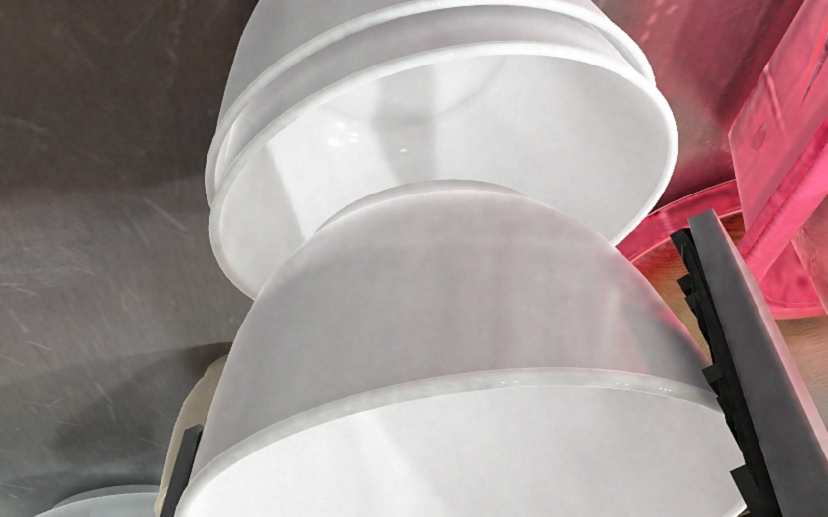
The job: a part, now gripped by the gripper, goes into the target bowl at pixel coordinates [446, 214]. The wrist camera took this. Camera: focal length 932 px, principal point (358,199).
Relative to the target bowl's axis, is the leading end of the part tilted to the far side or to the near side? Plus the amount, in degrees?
5° to the far side
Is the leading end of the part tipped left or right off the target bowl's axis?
Right
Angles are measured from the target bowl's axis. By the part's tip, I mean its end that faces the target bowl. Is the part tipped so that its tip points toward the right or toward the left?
Its tip points toward the right.
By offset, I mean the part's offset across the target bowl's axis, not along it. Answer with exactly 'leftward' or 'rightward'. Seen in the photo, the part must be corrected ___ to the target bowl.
rightward
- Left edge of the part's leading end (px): (301,288)
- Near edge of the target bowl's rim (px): (411,68)
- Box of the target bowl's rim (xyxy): [220, 54, 669, 323]
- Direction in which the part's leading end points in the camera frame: [-0.08, -0.77, 0.63]
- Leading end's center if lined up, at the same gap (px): (457,256)
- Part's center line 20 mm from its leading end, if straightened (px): (454,358)
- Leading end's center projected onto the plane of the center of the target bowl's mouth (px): (420,222)
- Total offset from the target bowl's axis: 0.54 cm
